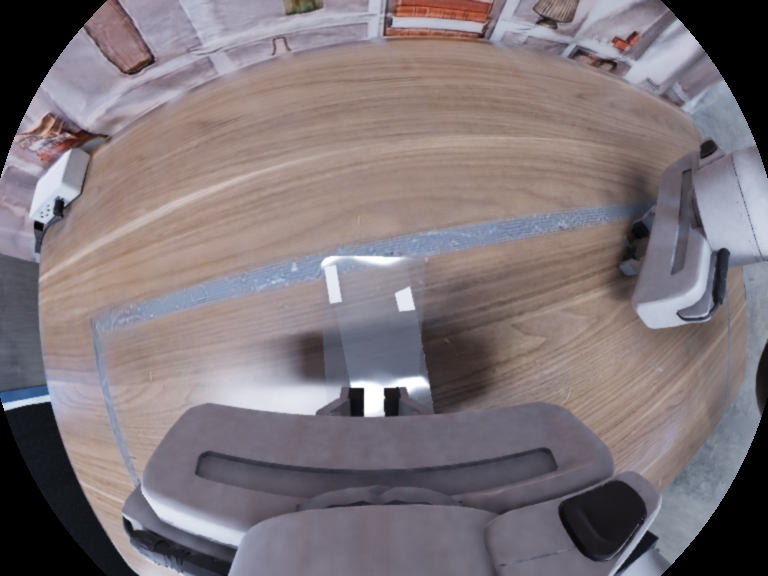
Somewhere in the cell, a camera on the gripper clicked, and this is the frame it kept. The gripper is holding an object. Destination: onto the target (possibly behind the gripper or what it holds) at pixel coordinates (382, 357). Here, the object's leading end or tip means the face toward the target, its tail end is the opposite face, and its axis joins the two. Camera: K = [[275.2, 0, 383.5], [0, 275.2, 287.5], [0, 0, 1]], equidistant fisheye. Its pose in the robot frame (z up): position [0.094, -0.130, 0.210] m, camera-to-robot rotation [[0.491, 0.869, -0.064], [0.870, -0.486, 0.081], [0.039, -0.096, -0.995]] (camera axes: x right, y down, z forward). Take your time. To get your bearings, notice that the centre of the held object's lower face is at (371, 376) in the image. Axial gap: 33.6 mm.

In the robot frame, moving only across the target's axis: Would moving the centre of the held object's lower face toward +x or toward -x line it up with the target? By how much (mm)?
2 mm -x

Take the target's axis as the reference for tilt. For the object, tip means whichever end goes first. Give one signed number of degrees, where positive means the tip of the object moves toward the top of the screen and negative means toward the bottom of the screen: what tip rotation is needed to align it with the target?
-16

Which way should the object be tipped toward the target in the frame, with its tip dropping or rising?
dropping

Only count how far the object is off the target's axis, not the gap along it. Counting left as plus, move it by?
-8 mm

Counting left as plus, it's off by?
8 mm

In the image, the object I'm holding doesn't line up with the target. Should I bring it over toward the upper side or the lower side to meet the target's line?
upper

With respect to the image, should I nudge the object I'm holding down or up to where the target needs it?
up

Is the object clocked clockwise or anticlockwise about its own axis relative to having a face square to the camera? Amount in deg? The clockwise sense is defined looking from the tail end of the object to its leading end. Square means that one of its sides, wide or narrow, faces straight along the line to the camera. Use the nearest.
1 degree clockwise

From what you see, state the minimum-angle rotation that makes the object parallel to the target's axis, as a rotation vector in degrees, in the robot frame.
[-8, -14, 0]

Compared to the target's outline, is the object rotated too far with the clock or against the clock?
with

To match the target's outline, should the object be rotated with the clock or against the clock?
against

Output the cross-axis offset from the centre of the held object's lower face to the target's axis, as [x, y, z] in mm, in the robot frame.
[-2.4, 10.6, 0.0]

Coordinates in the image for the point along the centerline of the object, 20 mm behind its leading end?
(372, 393)

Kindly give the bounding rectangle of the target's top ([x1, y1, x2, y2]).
[324, 252, 438, 452]

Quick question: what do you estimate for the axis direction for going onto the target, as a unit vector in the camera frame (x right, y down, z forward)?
[-0.04, 0.10, 0.99]

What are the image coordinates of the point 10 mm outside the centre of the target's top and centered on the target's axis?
(383, 359)

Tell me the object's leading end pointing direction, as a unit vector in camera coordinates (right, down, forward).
[-0.04, -0.18, 0.98]

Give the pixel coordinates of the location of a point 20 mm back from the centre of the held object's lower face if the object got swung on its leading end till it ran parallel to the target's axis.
(371, 384)

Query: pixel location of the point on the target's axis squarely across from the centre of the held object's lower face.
(384, 365)

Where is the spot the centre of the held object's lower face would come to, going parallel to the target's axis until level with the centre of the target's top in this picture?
(372, 367)

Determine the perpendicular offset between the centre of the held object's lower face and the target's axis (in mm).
11
